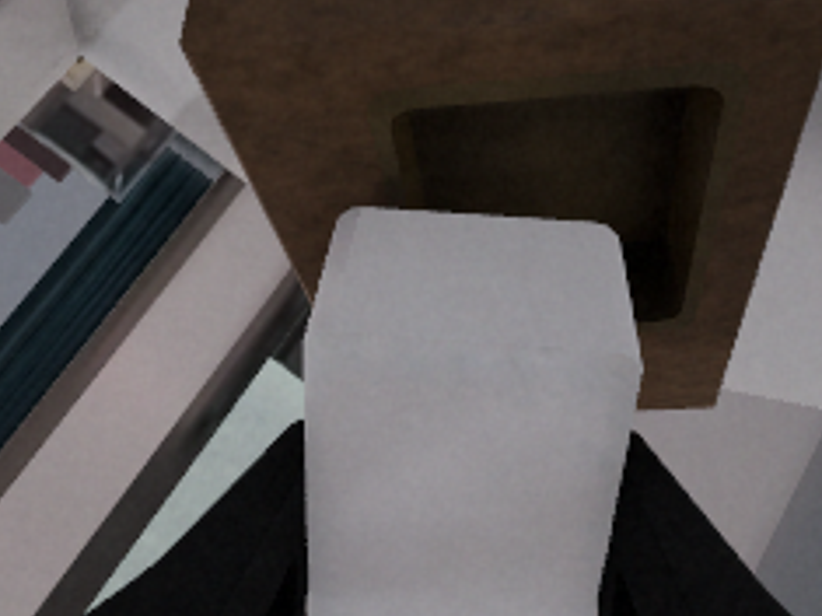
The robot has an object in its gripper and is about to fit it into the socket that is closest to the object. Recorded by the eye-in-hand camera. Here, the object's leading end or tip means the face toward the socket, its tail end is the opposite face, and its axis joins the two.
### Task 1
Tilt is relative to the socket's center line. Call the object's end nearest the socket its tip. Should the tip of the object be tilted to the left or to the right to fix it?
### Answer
The tip should be tilted to the left.
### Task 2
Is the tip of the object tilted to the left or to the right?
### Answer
The tip is tilted to the right.
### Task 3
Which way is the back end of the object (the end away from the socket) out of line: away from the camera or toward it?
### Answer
Toward it
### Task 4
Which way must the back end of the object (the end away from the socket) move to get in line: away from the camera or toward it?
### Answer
Away from the camera
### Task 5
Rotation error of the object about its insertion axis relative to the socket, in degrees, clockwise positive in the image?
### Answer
+8
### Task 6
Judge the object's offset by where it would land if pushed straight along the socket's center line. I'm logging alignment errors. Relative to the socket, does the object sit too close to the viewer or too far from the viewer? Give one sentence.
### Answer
It sits too far from the viewer.
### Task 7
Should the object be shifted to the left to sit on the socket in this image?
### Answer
No
